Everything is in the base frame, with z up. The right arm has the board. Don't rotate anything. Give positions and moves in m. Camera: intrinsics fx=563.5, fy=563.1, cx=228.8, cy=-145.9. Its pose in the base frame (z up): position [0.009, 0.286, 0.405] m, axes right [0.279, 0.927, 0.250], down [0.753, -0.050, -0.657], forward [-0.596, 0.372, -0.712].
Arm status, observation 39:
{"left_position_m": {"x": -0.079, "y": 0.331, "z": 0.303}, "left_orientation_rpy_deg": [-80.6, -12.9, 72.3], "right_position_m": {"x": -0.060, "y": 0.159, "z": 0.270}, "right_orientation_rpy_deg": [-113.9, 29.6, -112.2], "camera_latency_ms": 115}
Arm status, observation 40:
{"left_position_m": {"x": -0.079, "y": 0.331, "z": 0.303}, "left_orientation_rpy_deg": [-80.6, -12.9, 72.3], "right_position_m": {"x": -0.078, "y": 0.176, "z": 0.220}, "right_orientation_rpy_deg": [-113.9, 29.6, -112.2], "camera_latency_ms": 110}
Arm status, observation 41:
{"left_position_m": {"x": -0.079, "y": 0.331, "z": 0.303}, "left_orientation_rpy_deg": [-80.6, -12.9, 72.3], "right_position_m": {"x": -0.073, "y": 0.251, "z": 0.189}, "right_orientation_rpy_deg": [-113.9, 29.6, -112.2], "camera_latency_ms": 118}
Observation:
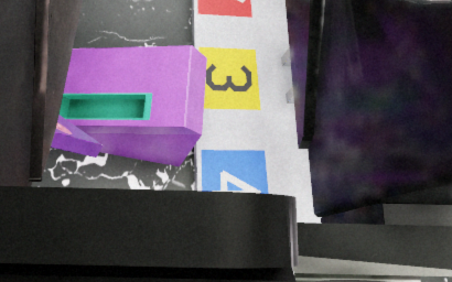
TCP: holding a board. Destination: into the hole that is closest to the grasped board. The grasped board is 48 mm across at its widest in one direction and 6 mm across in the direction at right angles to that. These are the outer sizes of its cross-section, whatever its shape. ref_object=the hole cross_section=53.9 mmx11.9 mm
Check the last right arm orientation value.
[-113.9, 29.6, -112.2]

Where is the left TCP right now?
{"x": -0.079, "y": 0.331, "z": 0.303}
